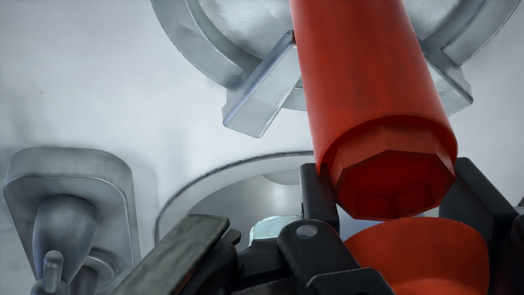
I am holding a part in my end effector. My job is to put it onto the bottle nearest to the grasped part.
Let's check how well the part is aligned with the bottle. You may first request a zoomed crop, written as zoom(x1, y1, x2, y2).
zoom(240, 55, 480, 295)
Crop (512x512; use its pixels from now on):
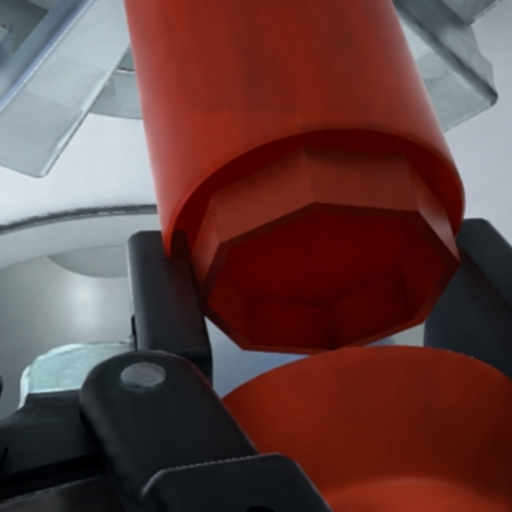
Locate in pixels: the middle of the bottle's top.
(326, 285)
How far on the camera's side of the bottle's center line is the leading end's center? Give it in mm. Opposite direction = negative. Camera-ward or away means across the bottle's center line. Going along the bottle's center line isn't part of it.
-5.2
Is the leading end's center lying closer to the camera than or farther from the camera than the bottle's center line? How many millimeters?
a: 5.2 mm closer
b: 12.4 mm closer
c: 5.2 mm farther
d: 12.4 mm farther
c
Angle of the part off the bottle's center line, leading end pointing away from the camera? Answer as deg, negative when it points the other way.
1
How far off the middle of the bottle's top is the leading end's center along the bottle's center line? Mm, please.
16.6 mm
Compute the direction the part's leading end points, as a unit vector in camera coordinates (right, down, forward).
[-0.01, -0.75, 0.66]
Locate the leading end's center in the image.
(354, 439)
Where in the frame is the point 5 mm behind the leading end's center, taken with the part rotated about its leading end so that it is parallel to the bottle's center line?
(363, 481)
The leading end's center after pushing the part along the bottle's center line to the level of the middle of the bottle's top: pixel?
(329, 311)
